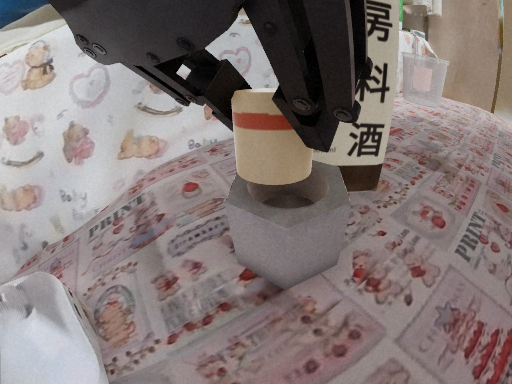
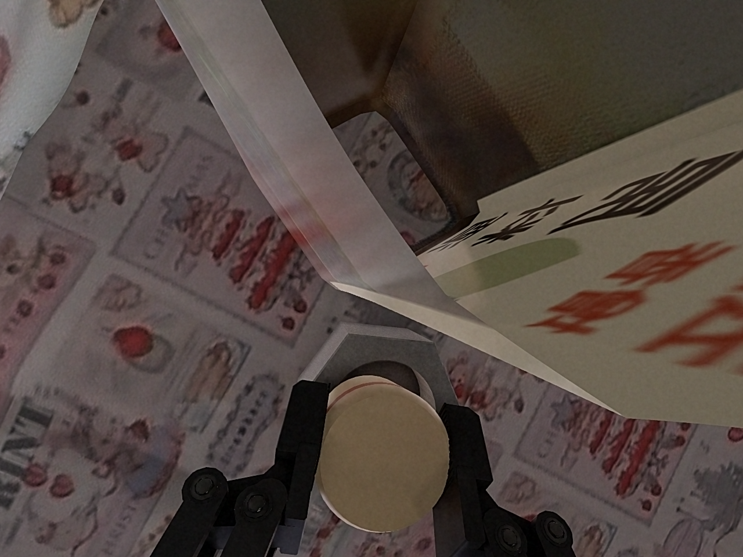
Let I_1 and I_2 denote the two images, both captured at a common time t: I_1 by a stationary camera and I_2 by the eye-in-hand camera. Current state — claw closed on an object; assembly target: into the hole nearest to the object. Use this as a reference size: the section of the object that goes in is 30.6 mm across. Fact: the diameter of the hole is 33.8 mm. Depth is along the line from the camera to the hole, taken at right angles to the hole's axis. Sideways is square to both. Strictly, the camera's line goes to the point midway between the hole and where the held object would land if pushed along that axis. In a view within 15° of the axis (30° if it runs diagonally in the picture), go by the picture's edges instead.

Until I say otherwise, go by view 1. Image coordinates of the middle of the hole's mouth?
[288, 182]

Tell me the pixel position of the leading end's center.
[273, 168]

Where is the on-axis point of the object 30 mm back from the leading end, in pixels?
[273, 92]

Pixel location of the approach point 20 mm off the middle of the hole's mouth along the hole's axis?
[287, 137]

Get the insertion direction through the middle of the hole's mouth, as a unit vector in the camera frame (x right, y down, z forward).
[0.09, 0.82, 0.57]

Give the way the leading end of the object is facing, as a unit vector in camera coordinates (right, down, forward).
[0.03, 0.88, 0.47]

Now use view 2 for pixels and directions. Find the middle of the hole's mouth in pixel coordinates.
[382, 414]

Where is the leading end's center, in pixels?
[367, 427]

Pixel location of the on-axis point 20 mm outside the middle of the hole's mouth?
[396, 440]

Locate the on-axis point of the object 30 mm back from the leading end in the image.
[384, 460]

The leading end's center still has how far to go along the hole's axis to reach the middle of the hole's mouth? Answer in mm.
6 mm

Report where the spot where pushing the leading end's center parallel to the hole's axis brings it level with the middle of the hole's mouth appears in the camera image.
[365, 420]

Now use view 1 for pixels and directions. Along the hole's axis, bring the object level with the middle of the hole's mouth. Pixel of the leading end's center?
[274, 181]

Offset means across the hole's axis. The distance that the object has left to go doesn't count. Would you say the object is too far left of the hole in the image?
Yes

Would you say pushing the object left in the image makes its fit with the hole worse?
Yes

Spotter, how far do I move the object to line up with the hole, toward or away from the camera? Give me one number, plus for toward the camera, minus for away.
+1 mm

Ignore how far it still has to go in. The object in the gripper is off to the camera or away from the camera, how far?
Away from the camera, 1 mm.

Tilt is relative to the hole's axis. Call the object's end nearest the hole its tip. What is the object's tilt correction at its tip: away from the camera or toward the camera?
The tip needs 7° away from the camera.

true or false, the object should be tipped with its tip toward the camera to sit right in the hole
false

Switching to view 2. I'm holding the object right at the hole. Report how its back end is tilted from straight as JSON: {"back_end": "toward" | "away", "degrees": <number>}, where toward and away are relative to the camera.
{"back_end": "toward", "degrees": 7}

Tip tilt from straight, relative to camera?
7° away from the camera.
